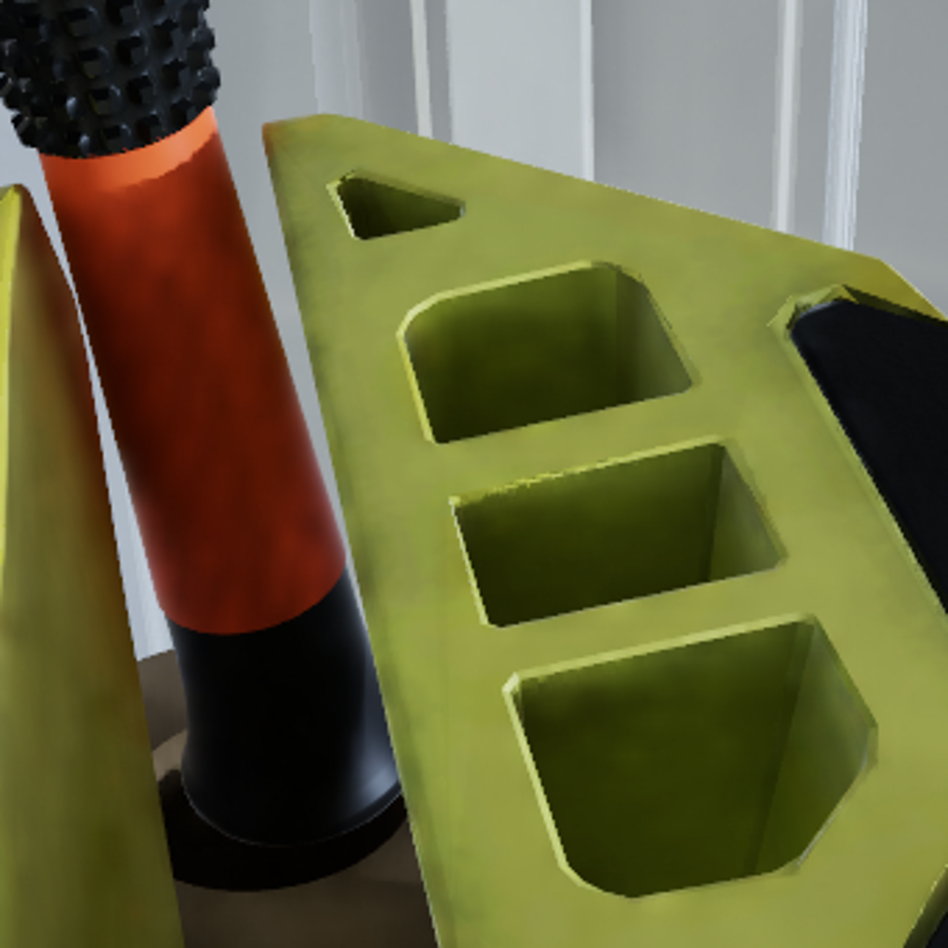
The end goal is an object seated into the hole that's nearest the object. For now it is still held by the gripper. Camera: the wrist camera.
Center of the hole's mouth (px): (267, 791)
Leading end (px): (305, 763)
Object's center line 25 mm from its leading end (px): (220, 466)
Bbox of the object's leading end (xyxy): [187, 681, 425, 854]
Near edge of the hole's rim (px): (279, 889)
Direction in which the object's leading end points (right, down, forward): [0.19, 0.80, 0.57]
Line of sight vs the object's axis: 48 degrees
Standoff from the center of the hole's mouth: 1 mm
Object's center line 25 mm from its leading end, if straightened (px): (262, 435)
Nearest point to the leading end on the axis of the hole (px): (265, 775)
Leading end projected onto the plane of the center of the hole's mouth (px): (307, 780)

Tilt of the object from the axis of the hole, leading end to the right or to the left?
Right

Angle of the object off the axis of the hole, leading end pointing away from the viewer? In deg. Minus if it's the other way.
+6

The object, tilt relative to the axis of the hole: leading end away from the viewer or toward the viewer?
Away

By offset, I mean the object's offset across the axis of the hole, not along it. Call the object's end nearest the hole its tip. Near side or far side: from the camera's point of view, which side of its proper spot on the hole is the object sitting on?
Far side

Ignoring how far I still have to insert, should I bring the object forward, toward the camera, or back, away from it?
I should bring it forward.
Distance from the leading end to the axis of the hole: 3 mm
